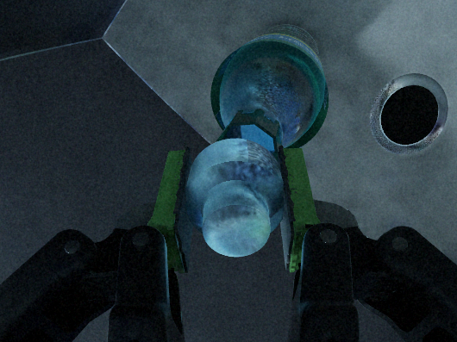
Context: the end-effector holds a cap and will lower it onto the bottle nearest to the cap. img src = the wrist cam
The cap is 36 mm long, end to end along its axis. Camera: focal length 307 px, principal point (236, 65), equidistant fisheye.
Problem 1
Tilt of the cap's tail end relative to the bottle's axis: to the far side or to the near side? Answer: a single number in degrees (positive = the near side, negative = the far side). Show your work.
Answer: Leading end at (235, 179)
30 mm back along its center line: (236, 222)
If it were straight, that would be at (212, 230)
The difference has a component of 13.9 px to the near side
At about 2.35 px/mm, that's 13.9 / 2.35 = 5.9 mm
Its tail end leans asin(5.9 / 30) = 11° that way, so its leading end points to the far side
Final answer: 11
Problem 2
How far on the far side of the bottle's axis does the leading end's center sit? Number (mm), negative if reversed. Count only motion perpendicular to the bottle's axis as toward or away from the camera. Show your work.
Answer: Leading end at (235, 179), bottle at (247, 150)
Gap along the axis ≈ 24.5 mm
Pushed straight on, it lands at (247, 151)
Its miss has a component of 0.7 px to the far side
Scale that way ≈ 1.92 px/mm
Offset = 0.7 / 1.92 = 0.4 mm
Final answer: 0.4
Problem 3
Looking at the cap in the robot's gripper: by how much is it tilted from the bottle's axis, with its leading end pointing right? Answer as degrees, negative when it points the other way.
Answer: -10
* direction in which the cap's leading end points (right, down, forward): [-0.01, -0.08, 1.00]
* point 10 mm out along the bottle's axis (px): (242, 160)
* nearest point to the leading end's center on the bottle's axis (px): (234, 178)
